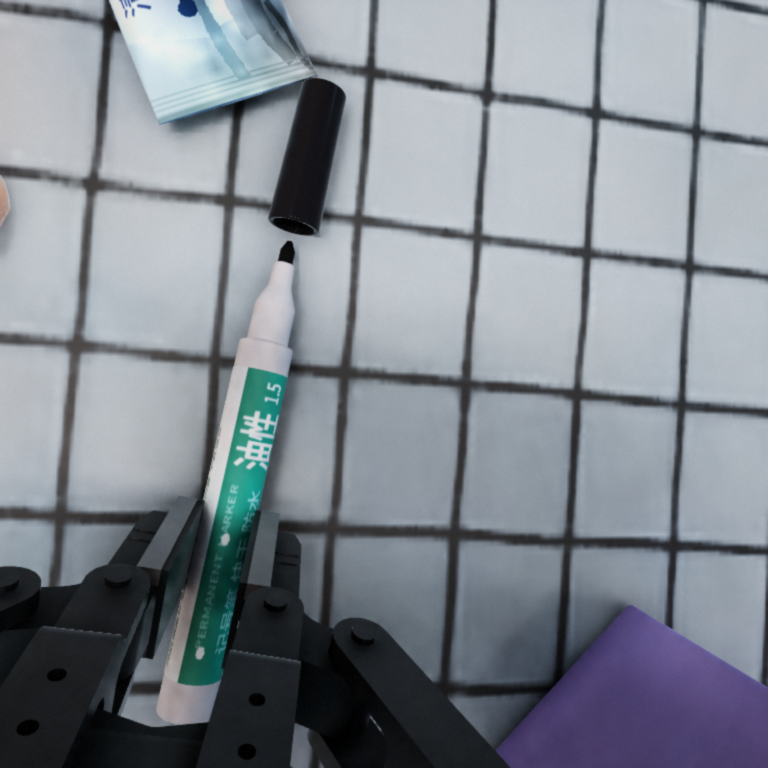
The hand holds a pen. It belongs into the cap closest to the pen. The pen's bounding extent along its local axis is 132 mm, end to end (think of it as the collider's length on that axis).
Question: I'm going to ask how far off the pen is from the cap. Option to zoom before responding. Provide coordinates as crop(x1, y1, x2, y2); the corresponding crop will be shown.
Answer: crop(240, 170, 380, 310)
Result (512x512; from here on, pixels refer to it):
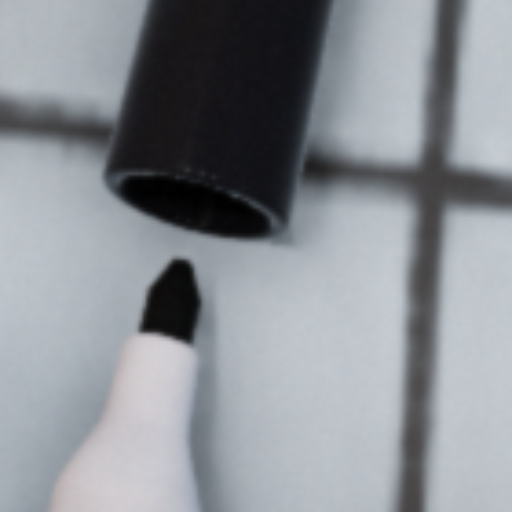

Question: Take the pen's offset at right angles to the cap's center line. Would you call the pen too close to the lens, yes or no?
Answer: No

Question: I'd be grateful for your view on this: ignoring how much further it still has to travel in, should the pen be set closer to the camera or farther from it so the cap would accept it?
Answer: closer

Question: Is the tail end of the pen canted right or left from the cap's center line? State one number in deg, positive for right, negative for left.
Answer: 0

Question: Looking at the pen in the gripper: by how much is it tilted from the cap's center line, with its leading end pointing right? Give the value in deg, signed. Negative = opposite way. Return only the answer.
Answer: 0

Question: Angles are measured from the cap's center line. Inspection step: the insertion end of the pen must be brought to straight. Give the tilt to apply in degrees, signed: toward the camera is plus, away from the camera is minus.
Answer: 4°

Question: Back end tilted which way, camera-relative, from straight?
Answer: Toward the camera.
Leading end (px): (182, 262)
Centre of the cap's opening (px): (195, 206)
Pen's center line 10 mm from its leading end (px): (155, 380)
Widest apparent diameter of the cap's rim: 153 px
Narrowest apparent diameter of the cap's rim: 43 px
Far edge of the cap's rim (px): (190, 227)
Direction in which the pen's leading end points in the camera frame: [0.19, -0.97, 0.13]
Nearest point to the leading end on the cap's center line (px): (184, 253)
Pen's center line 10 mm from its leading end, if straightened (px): (154, 382)
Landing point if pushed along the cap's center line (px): (192, 216)
